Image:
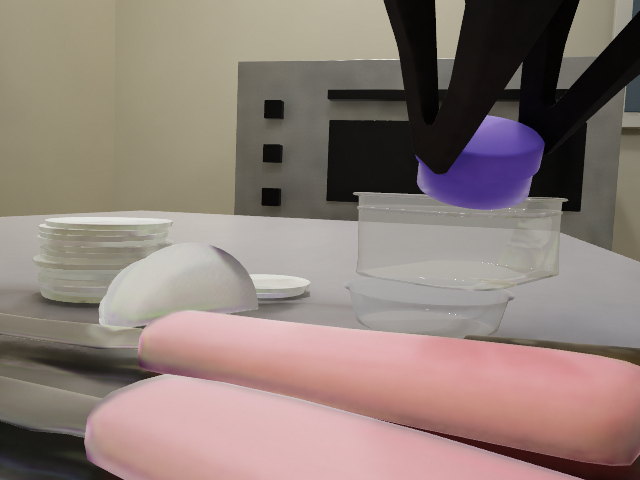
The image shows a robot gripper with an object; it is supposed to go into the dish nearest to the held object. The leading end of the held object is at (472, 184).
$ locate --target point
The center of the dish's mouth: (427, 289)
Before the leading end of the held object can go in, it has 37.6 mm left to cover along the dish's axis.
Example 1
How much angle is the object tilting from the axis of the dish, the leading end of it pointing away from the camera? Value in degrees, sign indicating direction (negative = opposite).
24.9
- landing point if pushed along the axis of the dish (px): (465, 293)
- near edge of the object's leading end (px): (470, 208)
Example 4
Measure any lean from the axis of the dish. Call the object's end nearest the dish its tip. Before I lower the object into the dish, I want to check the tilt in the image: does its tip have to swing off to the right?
Yes
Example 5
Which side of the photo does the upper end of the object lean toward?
The right.
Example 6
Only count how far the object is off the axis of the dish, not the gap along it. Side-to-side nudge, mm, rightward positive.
-13.2 mm
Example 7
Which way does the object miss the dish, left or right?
right
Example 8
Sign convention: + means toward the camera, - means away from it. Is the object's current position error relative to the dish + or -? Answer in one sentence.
The error is +.
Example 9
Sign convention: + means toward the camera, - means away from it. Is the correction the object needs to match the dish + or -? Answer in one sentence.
The correction is -.
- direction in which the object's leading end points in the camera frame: [-0.02, 0.86, 0.50]
